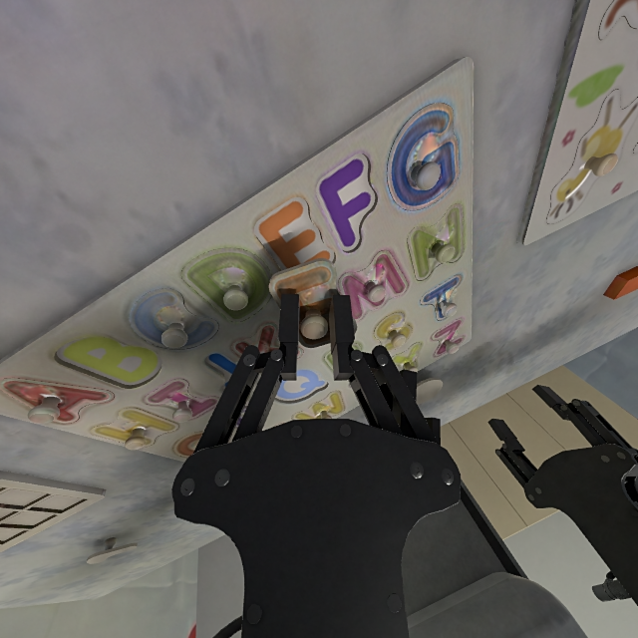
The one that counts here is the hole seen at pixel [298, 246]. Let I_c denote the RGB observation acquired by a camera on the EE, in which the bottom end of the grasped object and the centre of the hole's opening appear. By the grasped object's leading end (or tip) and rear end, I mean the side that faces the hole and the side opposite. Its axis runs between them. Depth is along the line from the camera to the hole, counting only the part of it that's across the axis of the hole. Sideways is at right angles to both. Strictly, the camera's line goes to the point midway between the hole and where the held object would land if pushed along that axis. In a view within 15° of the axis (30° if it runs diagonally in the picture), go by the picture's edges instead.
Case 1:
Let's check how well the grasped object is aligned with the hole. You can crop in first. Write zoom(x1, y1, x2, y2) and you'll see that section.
zoom(190, 160, 400, 370)
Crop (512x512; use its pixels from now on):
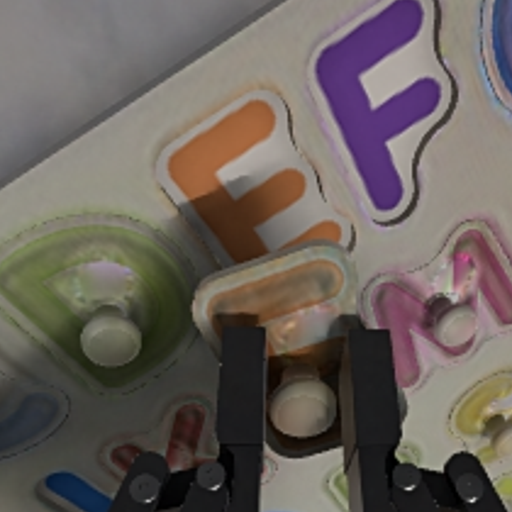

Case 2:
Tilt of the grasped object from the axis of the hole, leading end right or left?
Right

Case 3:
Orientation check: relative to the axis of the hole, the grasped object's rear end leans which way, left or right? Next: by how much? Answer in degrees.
Left, 12°

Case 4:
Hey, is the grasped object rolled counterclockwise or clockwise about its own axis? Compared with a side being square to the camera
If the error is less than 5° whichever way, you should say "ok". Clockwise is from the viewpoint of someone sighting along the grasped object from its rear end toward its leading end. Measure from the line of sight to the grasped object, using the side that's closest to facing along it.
Counterclockwise

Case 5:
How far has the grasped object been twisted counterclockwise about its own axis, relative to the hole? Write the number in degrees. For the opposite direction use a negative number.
-8

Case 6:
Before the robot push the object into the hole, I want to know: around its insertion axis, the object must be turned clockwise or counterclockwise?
Counterclockwise

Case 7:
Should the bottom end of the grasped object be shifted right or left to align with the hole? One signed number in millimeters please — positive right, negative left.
8

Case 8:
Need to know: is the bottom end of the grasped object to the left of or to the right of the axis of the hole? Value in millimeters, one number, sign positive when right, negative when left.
-8

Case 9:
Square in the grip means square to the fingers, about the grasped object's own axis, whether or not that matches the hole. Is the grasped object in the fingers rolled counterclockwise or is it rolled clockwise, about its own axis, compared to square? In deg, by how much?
Counterclockwise, 23°

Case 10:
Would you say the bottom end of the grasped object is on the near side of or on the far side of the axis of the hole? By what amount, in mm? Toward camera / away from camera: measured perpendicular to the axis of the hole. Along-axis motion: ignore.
Far side, 13 mm

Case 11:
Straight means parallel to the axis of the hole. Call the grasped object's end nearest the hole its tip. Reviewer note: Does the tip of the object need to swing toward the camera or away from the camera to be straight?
The tip needs to swing 9° toward the camera.

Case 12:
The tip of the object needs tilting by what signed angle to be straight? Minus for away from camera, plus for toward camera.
+9°
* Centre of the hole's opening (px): [264, 209]
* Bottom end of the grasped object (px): [307, 356]
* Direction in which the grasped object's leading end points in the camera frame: [-0.06, -0.60, 0.80]
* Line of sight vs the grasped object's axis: 34°
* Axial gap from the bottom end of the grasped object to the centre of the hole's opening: 36 mm
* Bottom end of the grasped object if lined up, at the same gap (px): [315, 287]
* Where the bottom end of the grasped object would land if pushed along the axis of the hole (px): [261, 270]
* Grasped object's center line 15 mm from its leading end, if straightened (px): [332, 404]
